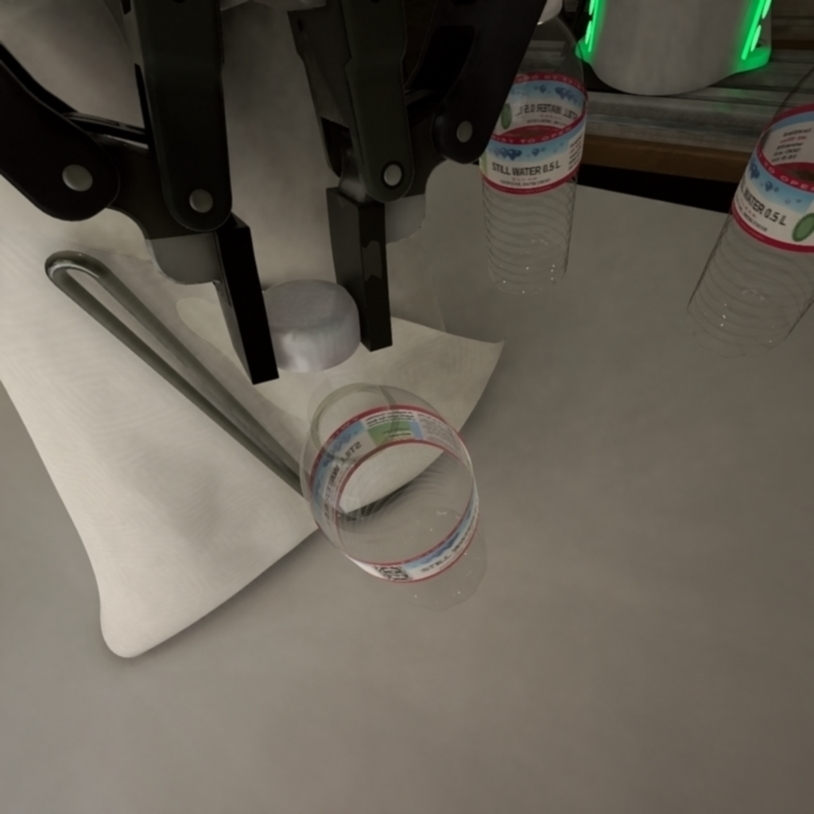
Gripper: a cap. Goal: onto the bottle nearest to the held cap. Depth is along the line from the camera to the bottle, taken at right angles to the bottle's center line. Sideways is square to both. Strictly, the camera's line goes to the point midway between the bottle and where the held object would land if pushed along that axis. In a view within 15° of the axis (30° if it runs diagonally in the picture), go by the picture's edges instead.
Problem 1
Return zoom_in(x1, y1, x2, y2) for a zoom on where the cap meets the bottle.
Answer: zoom_in(230, 280, 440, 490)
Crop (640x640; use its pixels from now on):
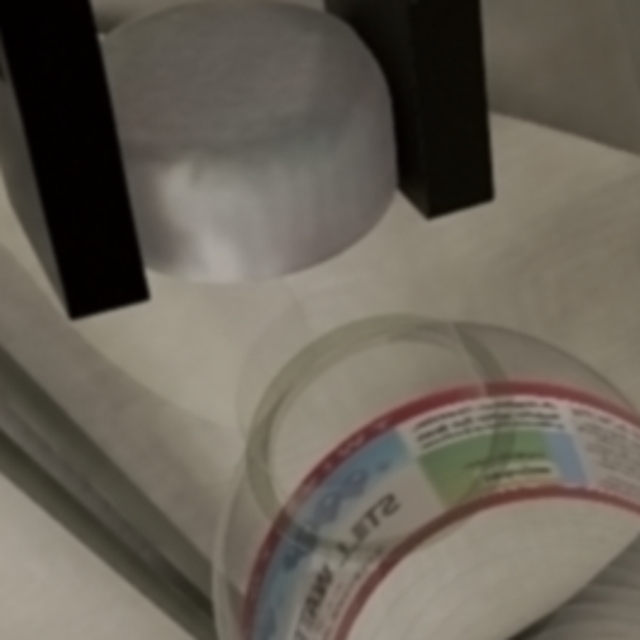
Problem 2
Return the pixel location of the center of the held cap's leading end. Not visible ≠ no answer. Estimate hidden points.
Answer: [242, 184]
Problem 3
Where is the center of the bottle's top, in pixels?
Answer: [347, 379]
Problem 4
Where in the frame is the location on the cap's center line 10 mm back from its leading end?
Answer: [229, 91]
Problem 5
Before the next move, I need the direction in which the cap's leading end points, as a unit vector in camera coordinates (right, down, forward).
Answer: [-0.03, 0.71, 0.70]
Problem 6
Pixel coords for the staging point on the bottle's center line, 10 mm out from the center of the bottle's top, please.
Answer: [314, 322]
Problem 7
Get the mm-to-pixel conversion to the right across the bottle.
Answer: 10.7
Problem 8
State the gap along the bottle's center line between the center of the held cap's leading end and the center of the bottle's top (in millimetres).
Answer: 13.8 mm
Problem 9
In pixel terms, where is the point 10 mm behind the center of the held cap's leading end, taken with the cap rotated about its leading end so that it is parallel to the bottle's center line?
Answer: [200, 113]
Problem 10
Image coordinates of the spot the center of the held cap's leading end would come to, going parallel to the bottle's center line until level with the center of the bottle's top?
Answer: [292, 269]
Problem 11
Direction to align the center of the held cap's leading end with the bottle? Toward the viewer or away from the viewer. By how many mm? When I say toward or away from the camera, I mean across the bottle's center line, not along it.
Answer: Toward, 14.9 mm
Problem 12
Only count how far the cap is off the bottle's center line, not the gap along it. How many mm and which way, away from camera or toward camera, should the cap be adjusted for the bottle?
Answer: 14.9 mm toward the camera.
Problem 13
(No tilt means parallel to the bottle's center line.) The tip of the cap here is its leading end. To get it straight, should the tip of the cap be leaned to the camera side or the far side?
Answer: Lean it 7° to the far side.
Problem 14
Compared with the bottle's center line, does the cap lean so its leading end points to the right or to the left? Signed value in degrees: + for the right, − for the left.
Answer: -18
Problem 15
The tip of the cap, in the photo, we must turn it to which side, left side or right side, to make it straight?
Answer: right
